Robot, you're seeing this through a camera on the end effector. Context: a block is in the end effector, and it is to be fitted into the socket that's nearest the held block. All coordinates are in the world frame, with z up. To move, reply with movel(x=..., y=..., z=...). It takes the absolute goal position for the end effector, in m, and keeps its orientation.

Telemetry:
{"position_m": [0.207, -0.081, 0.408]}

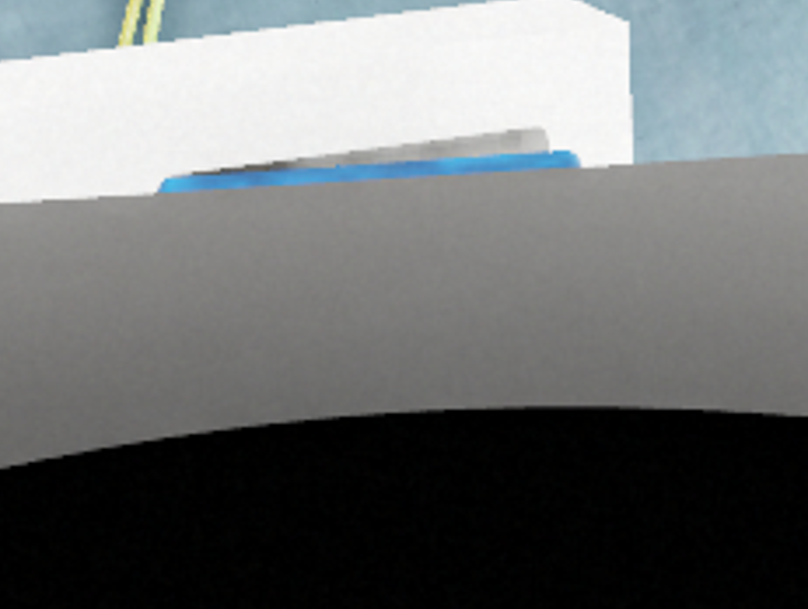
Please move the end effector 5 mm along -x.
movel(x=0.202, y=-0.081, z=0.408)
